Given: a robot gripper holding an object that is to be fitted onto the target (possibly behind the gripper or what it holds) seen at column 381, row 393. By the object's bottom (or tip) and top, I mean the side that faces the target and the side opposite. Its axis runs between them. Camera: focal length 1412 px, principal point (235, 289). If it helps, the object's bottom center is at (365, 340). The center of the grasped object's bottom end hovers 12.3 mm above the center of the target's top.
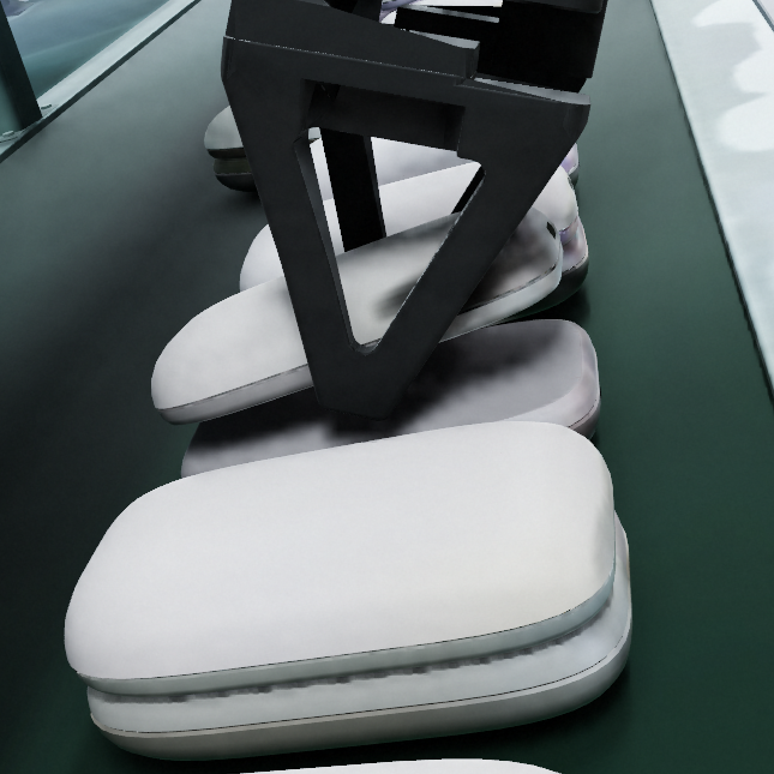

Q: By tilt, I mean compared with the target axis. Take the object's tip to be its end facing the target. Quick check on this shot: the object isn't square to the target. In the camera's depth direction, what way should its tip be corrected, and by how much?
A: Away from the camera, 9°
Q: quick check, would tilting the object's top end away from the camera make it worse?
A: yes
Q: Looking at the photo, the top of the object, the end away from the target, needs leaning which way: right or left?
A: right
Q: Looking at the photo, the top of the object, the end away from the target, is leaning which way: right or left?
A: left
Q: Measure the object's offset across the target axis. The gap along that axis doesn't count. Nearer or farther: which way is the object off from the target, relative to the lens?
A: Farther
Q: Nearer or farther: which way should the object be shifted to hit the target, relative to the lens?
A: Nearer
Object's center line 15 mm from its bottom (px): (340, 280)
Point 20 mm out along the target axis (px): (357, 314)
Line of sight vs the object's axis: 78°
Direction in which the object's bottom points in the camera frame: [0.39, 0.91, 0.13]
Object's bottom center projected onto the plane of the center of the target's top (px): (380, 388)
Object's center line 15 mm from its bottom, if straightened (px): (347, 280)
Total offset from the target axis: 3 mm
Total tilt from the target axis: 11°
